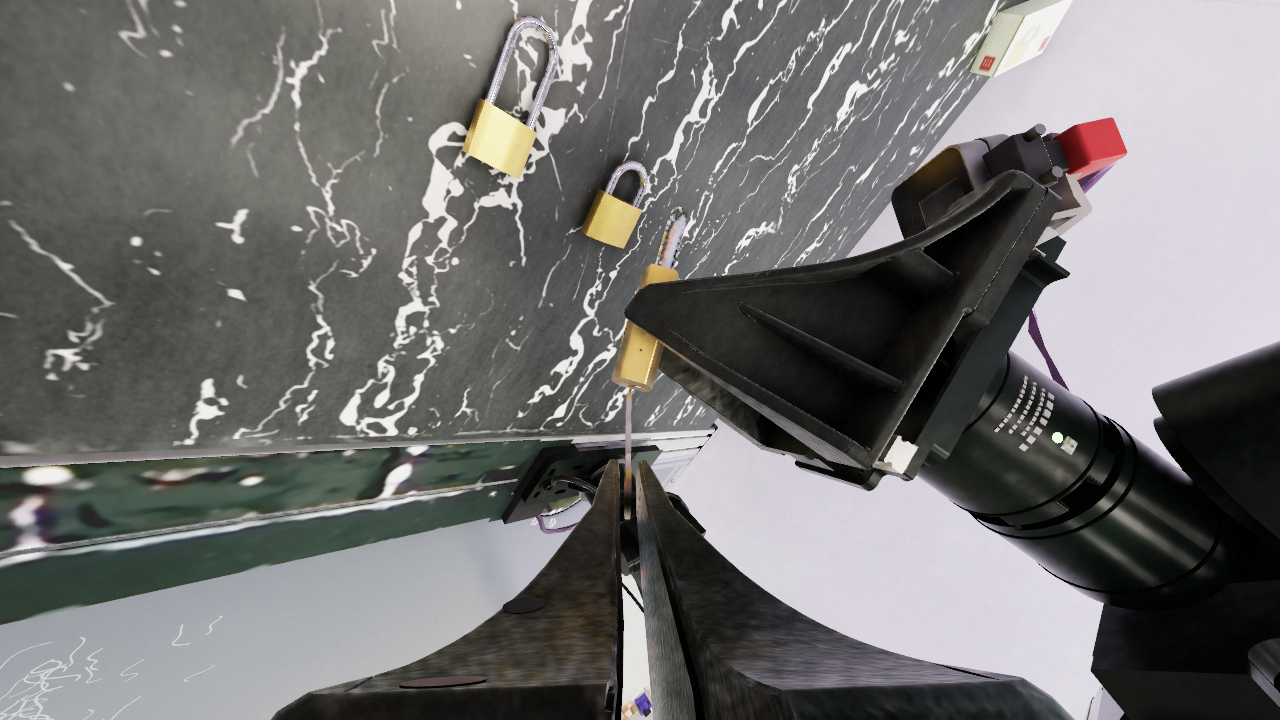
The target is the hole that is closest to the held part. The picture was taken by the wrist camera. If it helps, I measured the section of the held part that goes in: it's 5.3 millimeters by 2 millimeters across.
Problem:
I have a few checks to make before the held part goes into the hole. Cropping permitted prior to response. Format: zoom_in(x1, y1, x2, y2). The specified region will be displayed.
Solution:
zoom_in(530, 340, 680, 490)
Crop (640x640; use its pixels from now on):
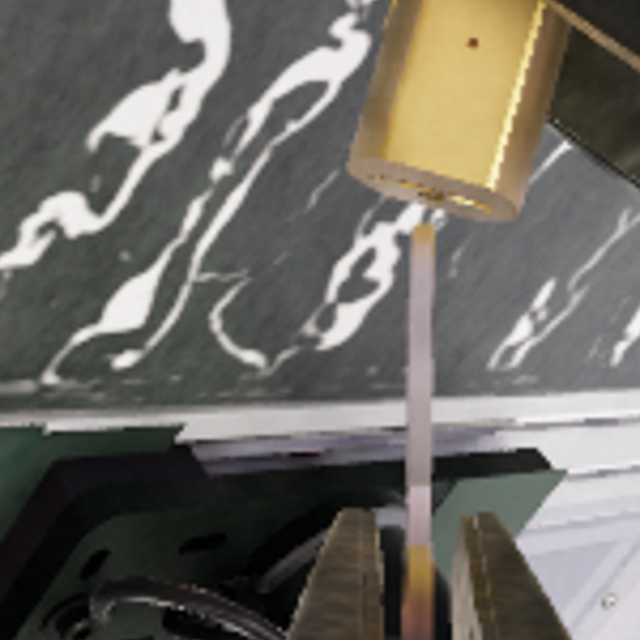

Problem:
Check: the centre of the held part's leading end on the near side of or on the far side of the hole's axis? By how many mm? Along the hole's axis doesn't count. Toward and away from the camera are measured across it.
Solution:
Unclear from this view: probably between 16.0 mm to the near side and 13.0 mm to the far side. A closer look or another angle would help.

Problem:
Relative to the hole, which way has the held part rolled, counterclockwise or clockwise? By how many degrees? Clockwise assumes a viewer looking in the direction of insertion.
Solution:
Can't tell exactly from this view: somewhere between 15° clockwise and 16° counterclockwise. I'd look again from closer, or from another side.

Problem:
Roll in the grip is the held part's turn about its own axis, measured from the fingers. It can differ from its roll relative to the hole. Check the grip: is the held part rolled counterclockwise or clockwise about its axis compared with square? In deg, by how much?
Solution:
Unclear from this view: somewhere between 22° clockwise and 10° counterclockwise. I'd look again from closer, or from another side.
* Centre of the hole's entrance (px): [431, 196]
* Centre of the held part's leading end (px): [422, 224]
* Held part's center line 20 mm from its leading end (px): [418, 474]
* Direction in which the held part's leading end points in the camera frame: [0.01, -0.99, 0.17]
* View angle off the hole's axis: 87°
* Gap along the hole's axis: 2.9 mm
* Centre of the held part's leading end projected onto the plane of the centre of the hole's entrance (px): [432, 190]
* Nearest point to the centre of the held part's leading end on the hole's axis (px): [422, 228]
